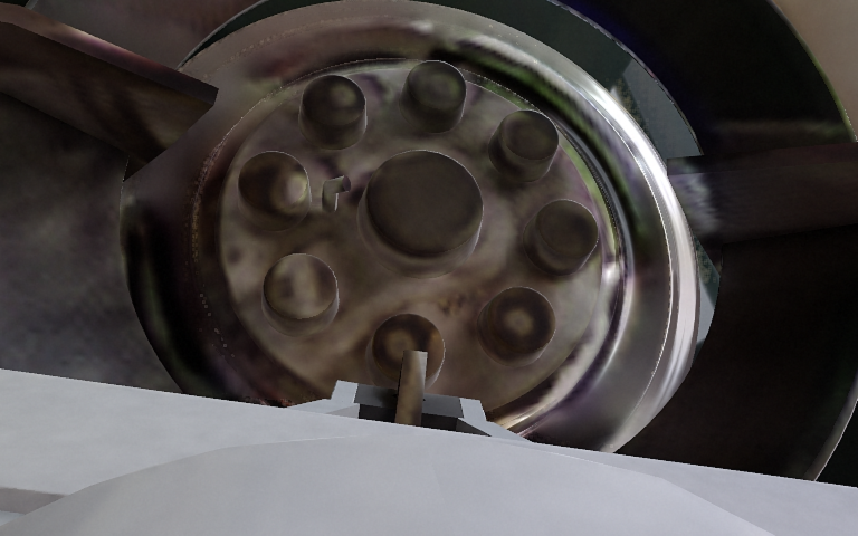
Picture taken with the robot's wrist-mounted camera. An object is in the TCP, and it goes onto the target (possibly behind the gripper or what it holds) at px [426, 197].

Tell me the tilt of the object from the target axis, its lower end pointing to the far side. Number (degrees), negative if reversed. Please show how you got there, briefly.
Lower end at (425, 226)
50 mm back along its center line: (442, 142)
If it were straight, that would be at (455, 140)
The difference has a component of 5.6 px to the near side
At about 3.17 px/mm, that's 5.6 / 3.17 = 1.8 mm
Its tail end leans asin(1.8 / 50) = 2° that way, so its lower end points to the far side
Answer: 2
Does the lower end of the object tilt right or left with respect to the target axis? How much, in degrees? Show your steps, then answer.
Lower end at (425, 226)
50 mm back along its center line: (442, 142)
If it were straight, that would be at (455, 140)
The difference has a component of 11.8 px left
At about 3.84 px/mm, that's 11.8 / 3.84 = 3.1 mm
Its tail end leans asin(3.1 / 50) = 4° that way, so its lower end points right
Answer: 4° right
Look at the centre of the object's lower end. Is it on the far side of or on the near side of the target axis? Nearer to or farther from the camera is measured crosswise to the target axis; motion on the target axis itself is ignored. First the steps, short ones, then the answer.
Lower end at (425, 226), target at (426, 197)
Gap along the axis ≈ 9.1 mm
Pushed straight on, it lands at (420, 238)
Its miss has a component of 40.2 px to the near side
Scale that way ≈ 2.56 px/mm
Offset = 40.2 / 2.56 = 15.7 mm
Answer: Near side
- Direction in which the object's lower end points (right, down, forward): [-0.09, 0.38, 0.92]
